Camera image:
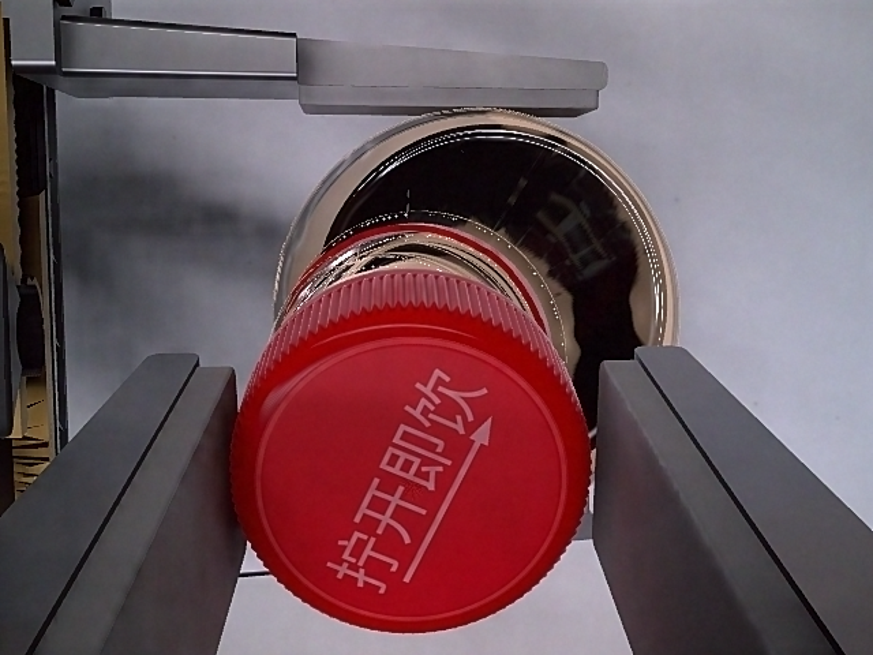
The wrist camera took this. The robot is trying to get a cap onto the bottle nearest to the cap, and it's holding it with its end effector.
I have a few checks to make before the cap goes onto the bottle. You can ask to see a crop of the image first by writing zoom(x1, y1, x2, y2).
zoom(110, 115, 650, 655)
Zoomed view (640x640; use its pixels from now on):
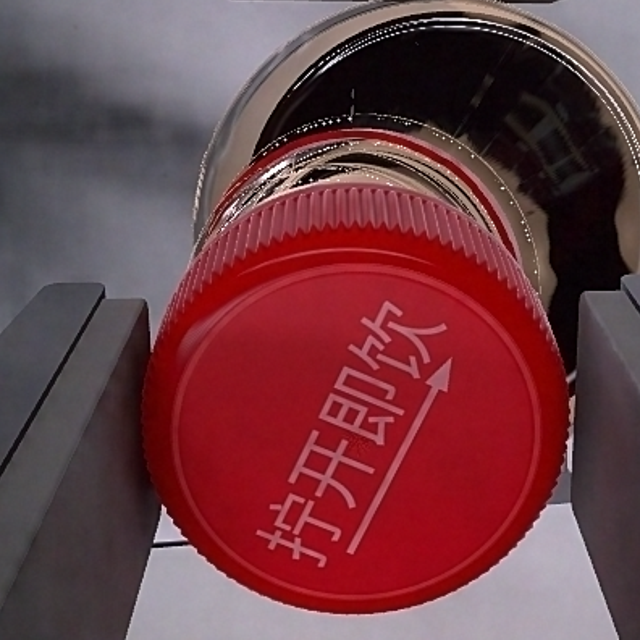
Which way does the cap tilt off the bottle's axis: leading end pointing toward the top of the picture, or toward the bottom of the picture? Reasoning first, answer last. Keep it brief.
Leading end at (354, 367)
10 mm back along its center line: (356, 423)
If it were straight, that would be at (326, 397)
The difference has a component of 25.9 px toward the bottom of the picture
At about 14.14 px/mm, that's 25.9 / 14.14 = 1.8 mm
Its back end leans asin(1.8 / 10) = 10° that way, so its leading end points toward the top of the picture
=> up
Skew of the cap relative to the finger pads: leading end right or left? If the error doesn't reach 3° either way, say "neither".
neither
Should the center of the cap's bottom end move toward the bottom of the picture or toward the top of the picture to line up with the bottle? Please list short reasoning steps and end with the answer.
Leading end at (354, 367), bottle at (326, 318)
Gap along the axis ≈ 4.5 mm
Pushed straight on, it lands at (365, 355)
Its miss has a component of 35.3 px toward the bottom of the picture
Scale that way ≈ 12.17 px/mm
Offset = 35.3 / 12.17 = 2.9 mm
=> up
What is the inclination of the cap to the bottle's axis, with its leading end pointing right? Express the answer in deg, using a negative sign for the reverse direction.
-12
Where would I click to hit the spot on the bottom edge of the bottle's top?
(327, 470)
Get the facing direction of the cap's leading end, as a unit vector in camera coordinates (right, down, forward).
[-0.04, -0.30, 0.95]
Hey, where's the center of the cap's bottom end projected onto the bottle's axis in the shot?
(313, 328)
